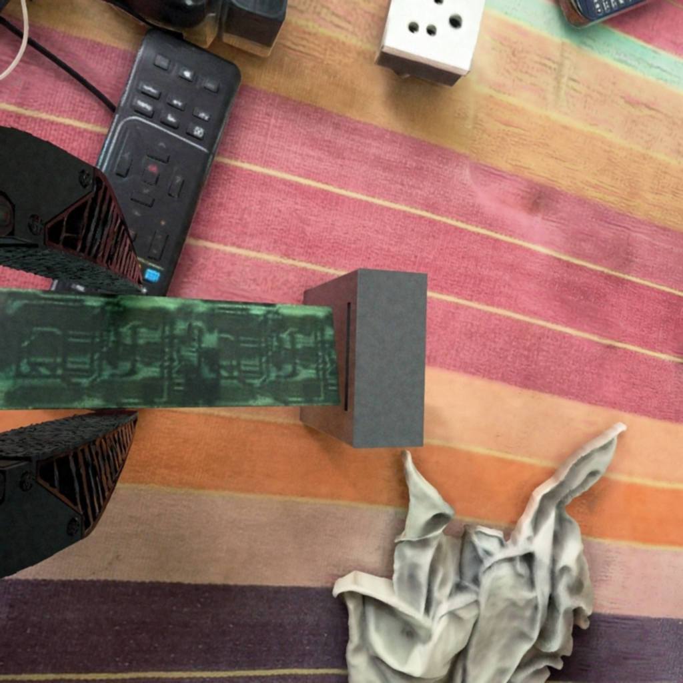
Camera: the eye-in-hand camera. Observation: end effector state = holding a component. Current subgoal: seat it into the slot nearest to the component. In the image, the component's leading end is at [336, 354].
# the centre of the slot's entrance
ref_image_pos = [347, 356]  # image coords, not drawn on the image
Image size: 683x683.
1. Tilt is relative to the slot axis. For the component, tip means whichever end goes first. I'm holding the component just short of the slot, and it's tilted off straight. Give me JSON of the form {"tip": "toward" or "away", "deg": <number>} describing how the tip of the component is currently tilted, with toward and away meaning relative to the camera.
{"tip": "away", "deg": 5}
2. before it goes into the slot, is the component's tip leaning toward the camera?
no
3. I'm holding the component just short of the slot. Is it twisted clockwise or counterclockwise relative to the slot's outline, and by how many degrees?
Counterclockwise, 17 degrees.
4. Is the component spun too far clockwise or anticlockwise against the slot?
anticlockwise
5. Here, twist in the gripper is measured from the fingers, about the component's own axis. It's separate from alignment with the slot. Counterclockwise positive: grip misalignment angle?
+18°
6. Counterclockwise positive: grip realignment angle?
-18°
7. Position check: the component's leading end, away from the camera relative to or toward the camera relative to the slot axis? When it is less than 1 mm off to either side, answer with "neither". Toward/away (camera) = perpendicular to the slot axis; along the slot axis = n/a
neither
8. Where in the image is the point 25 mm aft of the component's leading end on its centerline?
[274, 353]
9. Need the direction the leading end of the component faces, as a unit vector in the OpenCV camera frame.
[0.92, 0.03, 0.38]
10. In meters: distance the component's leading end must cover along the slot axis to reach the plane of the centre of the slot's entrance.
0.0048 m
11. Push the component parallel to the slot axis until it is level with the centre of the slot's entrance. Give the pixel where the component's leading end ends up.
[347, 355]
